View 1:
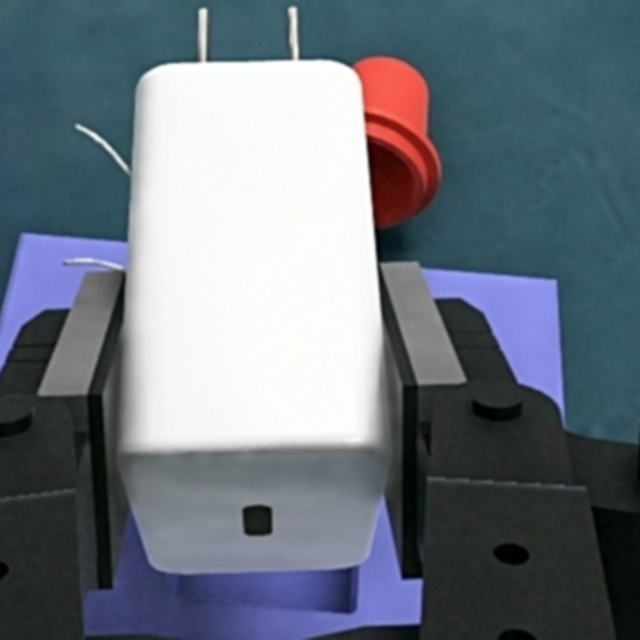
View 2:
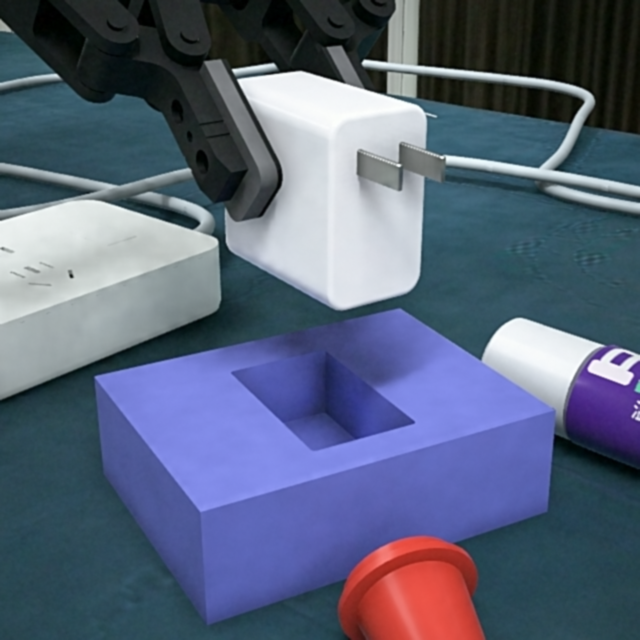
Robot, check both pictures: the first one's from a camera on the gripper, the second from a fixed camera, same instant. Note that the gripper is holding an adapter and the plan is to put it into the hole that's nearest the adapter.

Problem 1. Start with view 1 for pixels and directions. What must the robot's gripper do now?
Roll the adapter 7° clockwise, as seen from its upper end. Shift the adapter 3.2 mm right and 4.2 mm farther from the camera. Then guide it straight in.
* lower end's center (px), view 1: (256, 394)
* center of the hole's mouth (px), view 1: (275, 445)
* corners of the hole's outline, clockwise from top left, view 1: (205, 300), (371, 315), (357, 615), (164, 596)
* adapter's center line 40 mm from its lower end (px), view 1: (252, 270)
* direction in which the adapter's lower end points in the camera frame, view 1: [-0.01, 0.60, 0.80]
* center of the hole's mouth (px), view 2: (318, 396)
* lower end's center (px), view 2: (319, 273)
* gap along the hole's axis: 34.6 mm
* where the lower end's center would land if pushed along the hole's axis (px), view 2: (320, 387)
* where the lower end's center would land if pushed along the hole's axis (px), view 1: (256, 469)
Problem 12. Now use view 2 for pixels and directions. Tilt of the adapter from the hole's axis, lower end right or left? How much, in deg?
left, 1°
